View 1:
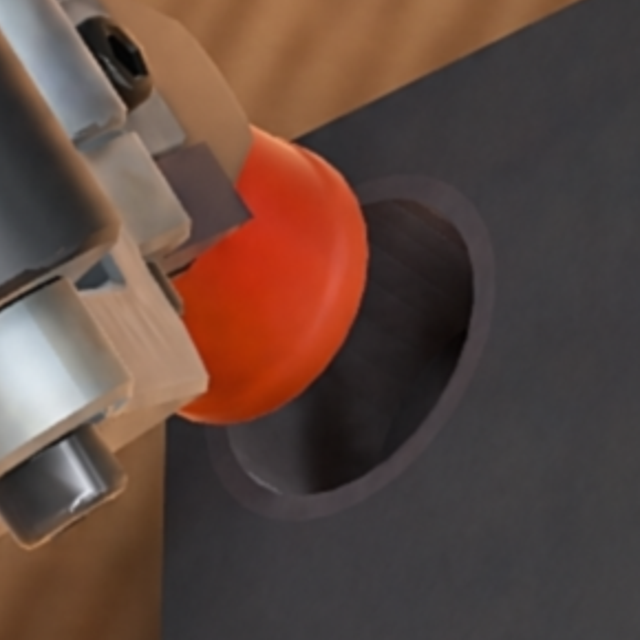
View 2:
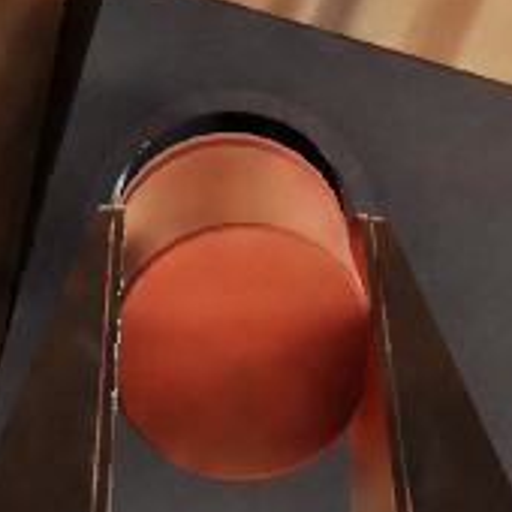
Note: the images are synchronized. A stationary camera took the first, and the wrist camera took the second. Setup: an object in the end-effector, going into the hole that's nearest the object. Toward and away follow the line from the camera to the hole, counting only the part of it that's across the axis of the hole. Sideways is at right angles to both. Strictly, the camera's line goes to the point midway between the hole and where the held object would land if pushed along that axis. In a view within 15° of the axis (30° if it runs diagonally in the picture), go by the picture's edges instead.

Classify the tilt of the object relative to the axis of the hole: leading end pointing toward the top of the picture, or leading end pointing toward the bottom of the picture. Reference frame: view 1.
up
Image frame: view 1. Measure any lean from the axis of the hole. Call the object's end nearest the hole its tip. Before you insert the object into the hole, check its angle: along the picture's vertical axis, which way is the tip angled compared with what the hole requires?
Up
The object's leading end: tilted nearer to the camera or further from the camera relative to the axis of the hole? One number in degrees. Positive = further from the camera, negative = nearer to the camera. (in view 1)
9
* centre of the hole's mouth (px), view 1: (347, 346)
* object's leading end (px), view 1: (250, 287)
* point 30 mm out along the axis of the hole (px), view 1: (9, 124)
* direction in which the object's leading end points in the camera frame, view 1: [0.57, 0.28, 0.77]
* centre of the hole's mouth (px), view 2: (231, 237)
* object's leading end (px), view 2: (228, 248)
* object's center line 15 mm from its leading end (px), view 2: (236, 311)
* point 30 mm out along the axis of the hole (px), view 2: (234, 287)
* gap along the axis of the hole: 8.6 mm
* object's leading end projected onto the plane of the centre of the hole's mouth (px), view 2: (227, 236)
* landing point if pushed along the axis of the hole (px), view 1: (343, 348)
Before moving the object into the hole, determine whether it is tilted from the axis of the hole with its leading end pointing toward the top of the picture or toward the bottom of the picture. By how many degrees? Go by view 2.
10° up
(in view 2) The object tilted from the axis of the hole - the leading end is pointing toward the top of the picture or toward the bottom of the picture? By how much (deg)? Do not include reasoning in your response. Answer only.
10° up
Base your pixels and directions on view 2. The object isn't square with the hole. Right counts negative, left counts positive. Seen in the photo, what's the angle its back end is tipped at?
-2°
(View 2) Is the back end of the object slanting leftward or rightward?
It slants rightward.
